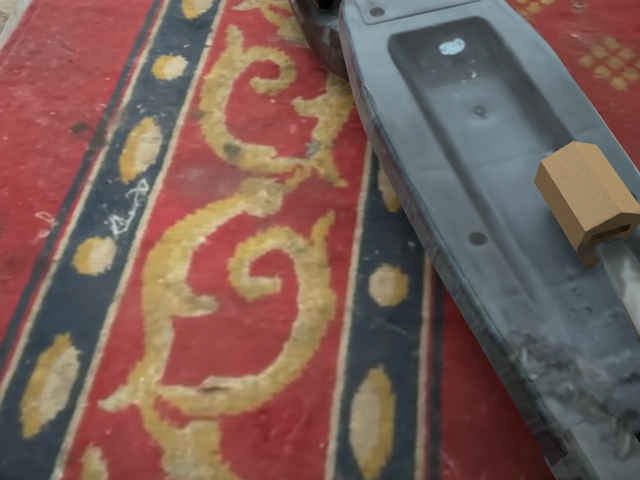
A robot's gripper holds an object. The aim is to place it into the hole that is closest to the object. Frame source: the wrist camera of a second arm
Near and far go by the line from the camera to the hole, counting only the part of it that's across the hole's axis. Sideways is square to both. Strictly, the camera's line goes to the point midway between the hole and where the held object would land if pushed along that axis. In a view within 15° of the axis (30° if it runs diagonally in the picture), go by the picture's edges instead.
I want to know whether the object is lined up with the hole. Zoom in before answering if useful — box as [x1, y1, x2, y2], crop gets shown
[540, 200, 640, 300]
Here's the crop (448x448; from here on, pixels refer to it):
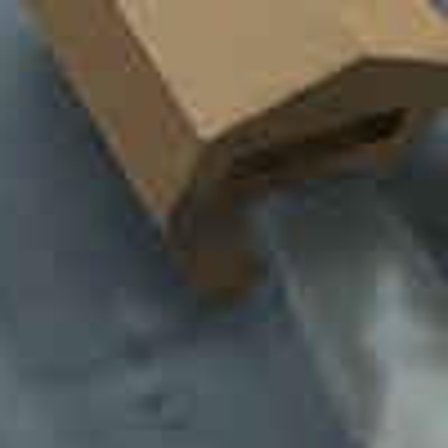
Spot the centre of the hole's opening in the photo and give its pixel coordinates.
(313, 147)
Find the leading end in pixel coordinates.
(305, 184)
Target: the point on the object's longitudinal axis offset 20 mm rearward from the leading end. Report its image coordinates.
(393, 345)
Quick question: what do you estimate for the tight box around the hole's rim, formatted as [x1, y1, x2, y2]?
[216, 105, 411, 189]
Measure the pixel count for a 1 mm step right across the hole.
9.6
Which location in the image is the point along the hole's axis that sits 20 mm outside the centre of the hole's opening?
(409, 293)
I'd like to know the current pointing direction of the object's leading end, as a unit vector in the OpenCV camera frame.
[-0.31, -0.88, 0.37]
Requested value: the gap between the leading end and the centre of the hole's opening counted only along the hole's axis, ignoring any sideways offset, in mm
3.8
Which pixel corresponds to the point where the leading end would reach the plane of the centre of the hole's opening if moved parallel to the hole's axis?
(288, 157)
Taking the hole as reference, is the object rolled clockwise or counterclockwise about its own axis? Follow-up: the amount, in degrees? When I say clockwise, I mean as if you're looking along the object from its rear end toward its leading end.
1 degree clockwise
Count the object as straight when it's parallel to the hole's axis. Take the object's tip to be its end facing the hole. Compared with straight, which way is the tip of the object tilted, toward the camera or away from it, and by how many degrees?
Toward the camera, 10°
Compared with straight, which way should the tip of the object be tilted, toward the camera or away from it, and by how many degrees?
Away from the camera, 10°
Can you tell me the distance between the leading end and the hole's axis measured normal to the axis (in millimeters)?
2.9
